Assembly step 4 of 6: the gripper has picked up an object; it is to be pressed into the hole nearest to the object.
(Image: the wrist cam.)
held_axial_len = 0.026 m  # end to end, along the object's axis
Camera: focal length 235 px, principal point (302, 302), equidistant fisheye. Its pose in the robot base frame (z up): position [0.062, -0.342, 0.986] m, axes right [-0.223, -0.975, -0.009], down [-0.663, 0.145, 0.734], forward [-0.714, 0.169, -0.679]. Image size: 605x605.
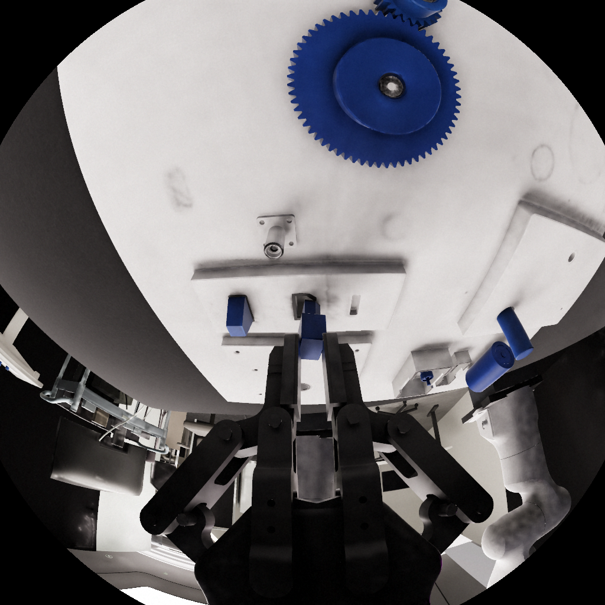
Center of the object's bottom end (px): (310, 310)
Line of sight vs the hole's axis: 48°
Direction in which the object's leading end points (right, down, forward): [0.02, -0.74, 0.67]
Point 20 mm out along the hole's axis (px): (304, 336)
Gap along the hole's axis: 2.1 mm
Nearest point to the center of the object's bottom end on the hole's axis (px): (304, 310)
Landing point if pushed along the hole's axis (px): (310, 307)

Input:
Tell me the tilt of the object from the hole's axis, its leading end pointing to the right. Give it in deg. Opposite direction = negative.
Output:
0

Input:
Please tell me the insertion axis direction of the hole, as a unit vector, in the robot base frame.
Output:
[0.00, 0.00, -1.00]

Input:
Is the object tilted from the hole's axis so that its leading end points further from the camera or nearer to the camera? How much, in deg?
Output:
Nearer, 1°

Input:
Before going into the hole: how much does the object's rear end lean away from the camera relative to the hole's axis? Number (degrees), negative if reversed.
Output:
1

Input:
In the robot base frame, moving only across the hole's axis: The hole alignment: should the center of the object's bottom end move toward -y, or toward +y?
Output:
+y

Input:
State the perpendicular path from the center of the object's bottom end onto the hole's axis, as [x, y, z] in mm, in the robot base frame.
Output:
[1.2, 3.1, 0.0]

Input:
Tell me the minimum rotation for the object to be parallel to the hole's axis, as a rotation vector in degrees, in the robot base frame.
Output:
[1, 1, 0]
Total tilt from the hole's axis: 1°
